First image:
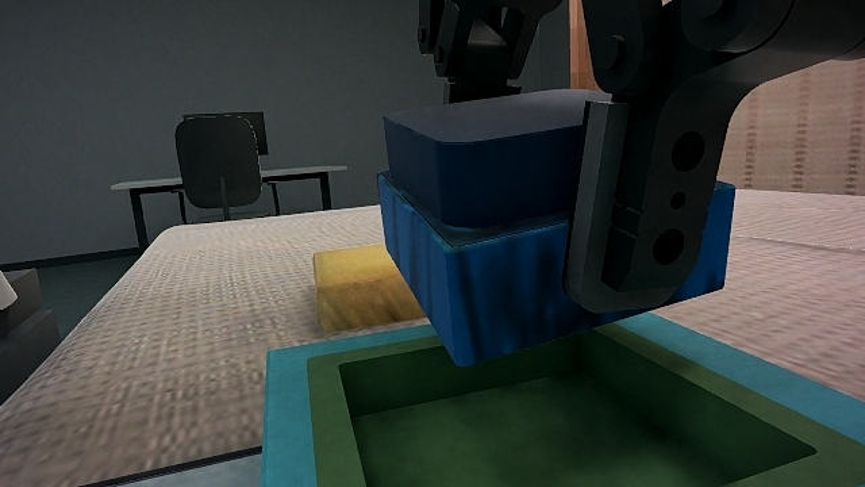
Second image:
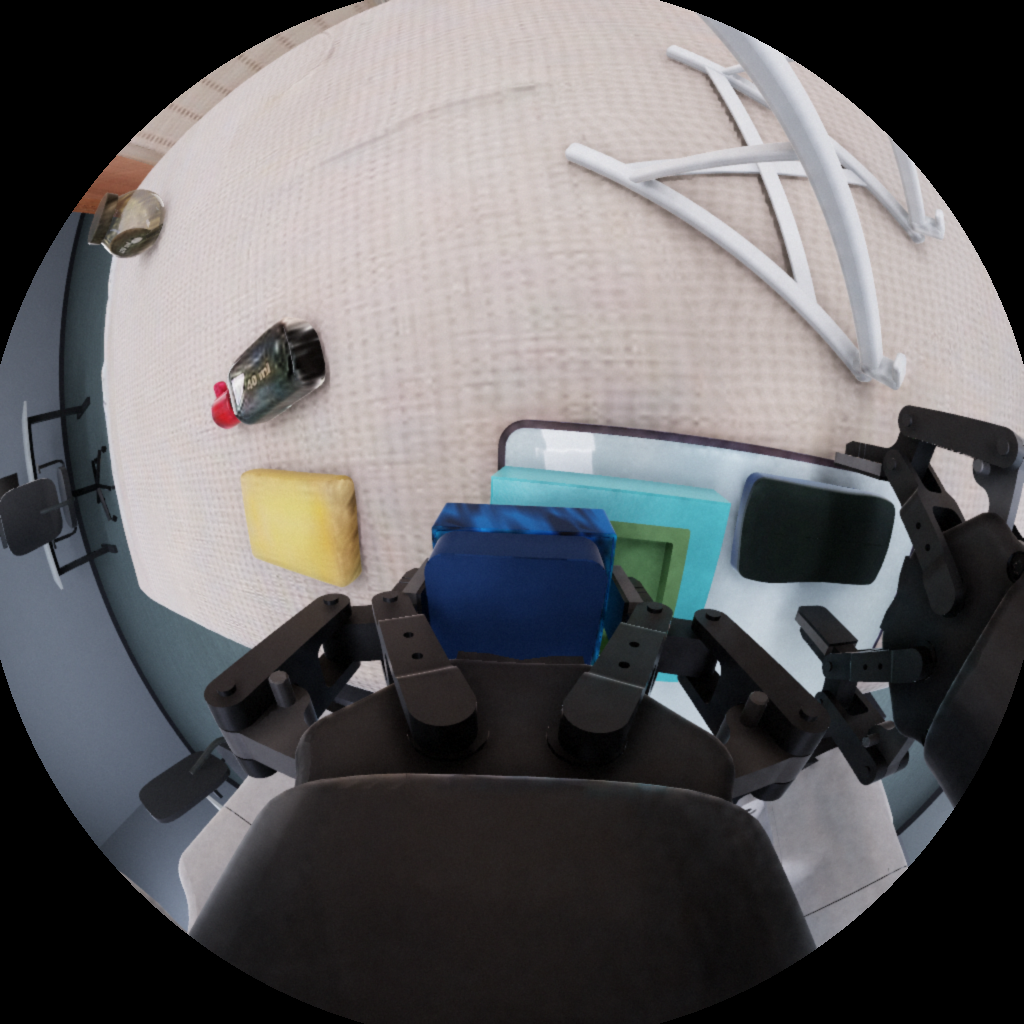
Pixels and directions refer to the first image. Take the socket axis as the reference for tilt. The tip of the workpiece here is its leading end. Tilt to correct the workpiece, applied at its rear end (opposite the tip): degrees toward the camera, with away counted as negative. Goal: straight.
-11°
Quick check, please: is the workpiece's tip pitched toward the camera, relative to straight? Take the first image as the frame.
No
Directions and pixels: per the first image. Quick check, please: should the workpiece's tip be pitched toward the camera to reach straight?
Yes
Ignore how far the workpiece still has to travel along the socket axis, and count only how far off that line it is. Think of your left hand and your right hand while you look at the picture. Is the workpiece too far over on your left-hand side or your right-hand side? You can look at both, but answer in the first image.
It's too far over on the right-hand side.
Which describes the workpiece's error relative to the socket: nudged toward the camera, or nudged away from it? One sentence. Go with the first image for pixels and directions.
It's nudged away from the camera.
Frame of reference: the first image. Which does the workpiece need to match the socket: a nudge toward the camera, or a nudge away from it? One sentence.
It needs a nudge toward the camera.
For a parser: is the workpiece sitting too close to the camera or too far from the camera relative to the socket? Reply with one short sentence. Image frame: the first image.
It is too far from the camera.
